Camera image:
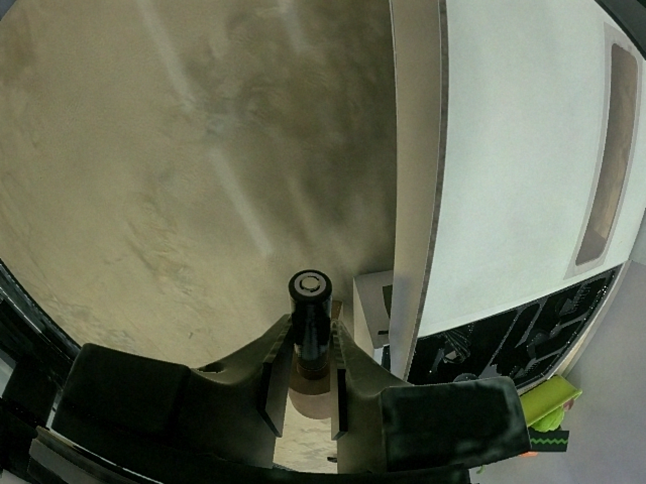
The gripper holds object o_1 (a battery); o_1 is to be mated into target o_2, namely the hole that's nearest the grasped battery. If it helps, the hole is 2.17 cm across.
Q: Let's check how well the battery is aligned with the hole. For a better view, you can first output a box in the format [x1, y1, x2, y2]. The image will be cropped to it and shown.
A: [240, 260, 400, 420]
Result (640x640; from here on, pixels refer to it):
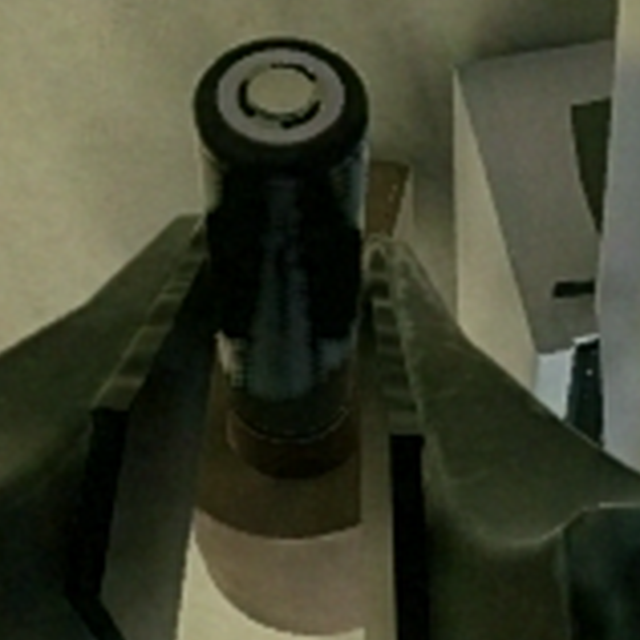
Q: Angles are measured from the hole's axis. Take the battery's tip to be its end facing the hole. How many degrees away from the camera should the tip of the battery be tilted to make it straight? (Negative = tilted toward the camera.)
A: -6°
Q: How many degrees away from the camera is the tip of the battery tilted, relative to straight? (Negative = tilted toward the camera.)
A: 6°
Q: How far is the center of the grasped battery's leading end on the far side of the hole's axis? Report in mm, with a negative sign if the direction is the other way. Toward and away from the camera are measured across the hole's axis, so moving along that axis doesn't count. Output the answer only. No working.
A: -0.3
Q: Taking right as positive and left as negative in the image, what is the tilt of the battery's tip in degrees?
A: -4°
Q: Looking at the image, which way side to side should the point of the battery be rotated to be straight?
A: Right
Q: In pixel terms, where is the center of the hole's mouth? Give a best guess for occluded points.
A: [297, 418]
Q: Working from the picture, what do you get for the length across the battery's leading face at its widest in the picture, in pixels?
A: 126
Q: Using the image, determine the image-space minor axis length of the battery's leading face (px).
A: 108
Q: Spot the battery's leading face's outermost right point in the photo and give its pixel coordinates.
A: [351, 381]
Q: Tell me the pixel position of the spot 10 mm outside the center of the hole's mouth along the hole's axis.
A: [290, 384]
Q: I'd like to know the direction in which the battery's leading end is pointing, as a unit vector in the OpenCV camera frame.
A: [-0.02, 0.78, 0.63]
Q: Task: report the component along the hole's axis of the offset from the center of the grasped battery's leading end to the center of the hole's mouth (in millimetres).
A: 8.7
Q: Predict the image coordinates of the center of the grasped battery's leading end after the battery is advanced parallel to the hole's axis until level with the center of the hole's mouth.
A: [295, 420]
